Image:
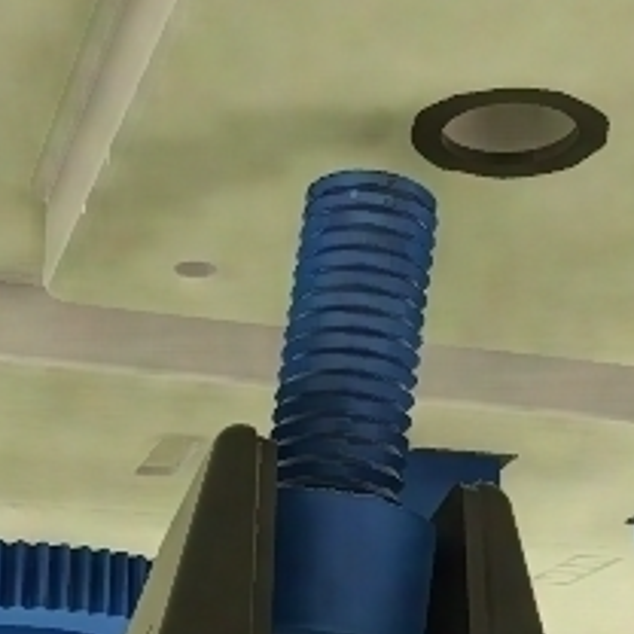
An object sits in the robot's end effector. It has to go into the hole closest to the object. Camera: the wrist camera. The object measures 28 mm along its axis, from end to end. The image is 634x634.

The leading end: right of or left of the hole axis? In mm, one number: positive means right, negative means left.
-8.7
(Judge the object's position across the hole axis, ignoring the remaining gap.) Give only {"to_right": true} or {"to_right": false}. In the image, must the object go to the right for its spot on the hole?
{"to_right": true}
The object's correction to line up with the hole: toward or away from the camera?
Away
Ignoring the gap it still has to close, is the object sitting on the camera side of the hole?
Yes
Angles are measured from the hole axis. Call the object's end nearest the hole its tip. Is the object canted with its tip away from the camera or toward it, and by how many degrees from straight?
Tip away from the camera, 2°
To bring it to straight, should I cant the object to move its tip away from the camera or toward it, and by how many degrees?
Tip toward the camera, 2°
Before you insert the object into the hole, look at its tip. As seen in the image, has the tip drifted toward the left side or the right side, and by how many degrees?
The right side, 7 degrees
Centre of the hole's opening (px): [509, 135]
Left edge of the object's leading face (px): [305, 193]
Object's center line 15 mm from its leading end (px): [343, 430]
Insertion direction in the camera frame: [-0.02, -0.96, 0.29]
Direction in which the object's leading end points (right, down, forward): [0.11, -0.94, 0.31]
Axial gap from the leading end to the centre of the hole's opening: 6.1 mm
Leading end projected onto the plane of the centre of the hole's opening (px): [372, 110]
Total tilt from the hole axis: 7°
